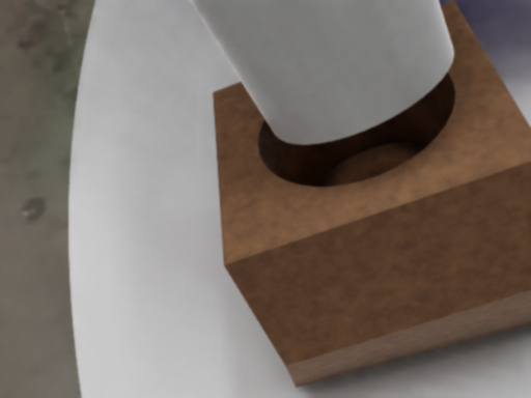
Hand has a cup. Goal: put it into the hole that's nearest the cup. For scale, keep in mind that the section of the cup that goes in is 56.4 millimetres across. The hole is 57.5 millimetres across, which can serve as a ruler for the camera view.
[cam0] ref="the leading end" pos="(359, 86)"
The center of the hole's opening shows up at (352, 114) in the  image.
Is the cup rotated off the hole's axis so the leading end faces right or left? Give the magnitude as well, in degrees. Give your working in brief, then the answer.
Leading end at (359, 86)
20 mm back along its center line: (329, 21)
If it were straight, that would be at (337, 24)
The difference has a component of 6.3 px left
At about 4.01 px/mm, that's 6.3 / 4.01 = 1.6 mm
Its back end leans asin(1.6 / 20) = 5° that way, so its leading end points right
So: 5° right
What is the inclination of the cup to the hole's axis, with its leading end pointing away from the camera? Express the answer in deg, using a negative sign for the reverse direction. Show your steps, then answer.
If it were straight, the cup would be seen about 56° from end-on
It's seen about 67° from end-on
Its back end leans 67 - 56 = 11° away from the camera, so its leading end points toward the camera
So: -11
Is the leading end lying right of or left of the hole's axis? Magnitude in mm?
4.3 mm right
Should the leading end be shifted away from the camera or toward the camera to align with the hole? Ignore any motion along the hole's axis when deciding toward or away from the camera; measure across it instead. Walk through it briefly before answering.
Leading end at (359, 86), hole at (352, 114)
Gap along the axis ≈ 11.9 mm
Pushed straight in, it lands at (371, 120)
Its miss has a component of 12.6 px toward the camera
Scale that way ≈ 2.11 px/mm
Offset = 12.6 / 2.11 = 6.0 mm
So: away
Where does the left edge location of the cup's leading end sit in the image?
(271, 128)
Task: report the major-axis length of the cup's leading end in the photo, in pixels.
199
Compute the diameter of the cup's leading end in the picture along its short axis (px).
76
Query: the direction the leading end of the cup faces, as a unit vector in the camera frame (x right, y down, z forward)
[0.44, 0.77, 0.45]
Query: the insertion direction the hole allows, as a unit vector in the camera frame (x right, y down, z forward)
[0.36, 0.69, 0.63]
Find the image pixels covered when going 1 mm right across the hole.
3.6
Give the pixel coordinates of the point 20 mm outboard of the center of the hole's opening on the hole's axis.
(331, 57)
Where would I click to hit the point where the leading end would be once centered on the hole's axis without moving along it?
(340, 81)
